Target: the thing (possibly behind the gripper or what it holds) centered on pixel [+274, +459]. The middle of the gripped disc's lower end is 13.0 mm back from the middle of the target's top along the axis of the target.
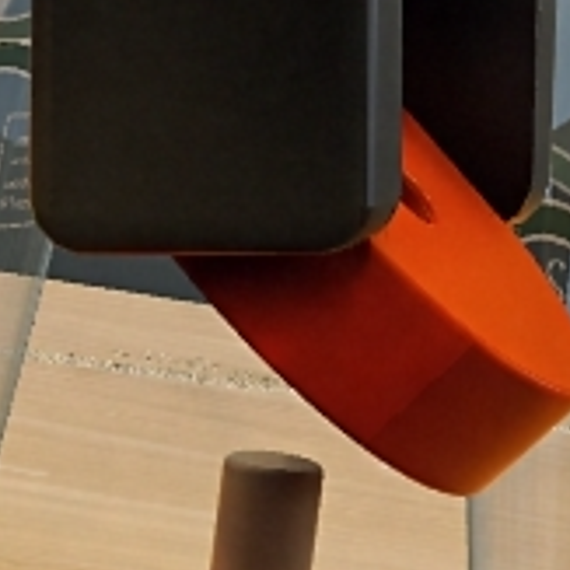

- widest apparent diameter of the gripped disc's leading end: 568 px
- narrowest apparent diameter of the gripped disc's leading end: 134 px
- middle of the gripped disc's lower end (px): (285, 285)
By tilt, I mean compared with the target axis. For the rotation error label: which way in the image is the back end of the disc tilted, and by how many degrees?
Right, 38.8°
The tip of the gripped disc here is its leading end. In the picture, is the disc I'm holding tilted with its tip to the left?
Yes
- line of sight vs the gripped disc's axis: 76.5°
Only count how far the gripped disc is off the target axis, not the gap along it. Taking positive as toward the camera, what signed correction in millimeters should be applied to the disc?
-8 mm
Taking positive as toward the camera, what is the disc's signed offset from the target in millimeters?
+8 mm
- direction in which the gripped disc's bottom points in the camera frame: [-0.69, 0.65, 0.31]
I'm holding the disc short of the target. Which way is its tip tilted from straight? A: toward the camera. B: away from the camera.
B
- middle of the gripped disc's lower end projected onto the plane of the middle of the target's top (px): (261, 481)
